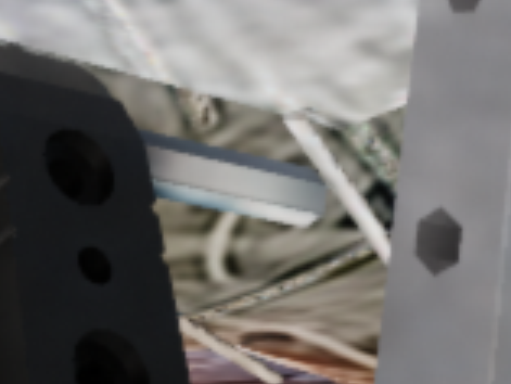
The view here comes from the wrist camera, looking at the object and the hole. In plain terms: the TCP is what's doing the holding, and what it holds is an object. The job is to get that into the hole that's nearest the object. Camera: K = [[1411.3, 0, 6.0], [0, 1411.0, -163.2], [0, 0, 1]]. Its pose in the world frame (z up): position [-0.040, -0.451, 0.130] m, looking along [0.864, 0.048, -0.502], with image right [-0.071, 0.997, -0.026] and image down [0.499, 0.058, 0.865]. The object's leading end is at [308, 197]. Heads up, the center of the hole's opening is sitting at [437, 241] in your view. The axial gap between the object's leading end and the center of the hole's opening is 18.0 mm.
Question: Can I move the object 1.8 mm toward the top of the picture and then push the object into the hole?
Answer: No. That move goes the wrong way. Swing the object's tail end 3° to the far side, pivoting on its leading end. Shift the object 1.8 mm toward the bottom of the picture. Then push it straight in.
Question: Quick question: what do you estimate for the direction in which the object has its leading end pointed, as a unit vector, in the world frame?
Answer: [0.47, 0.88, -0.01]
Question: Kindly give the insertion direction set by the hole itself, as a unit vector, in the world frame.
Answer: [0.42, 0.91, 0.00]
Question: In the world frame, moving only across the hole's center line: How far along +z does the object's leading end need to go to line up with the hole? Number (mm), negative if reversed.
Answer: 1.7
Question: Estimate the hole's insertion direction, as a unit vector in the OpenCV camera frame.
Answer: [0.87, 0.26, 0.41]
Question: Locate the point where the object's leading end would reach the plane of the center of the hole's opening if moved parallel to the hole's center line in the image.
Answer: [438, 224]
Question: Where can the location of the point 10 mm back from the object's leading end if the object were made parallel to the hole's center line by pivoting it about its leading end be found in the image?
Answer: [229, 181]
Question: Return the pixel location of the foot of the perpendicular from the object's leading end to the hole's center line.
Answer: [306, 215]
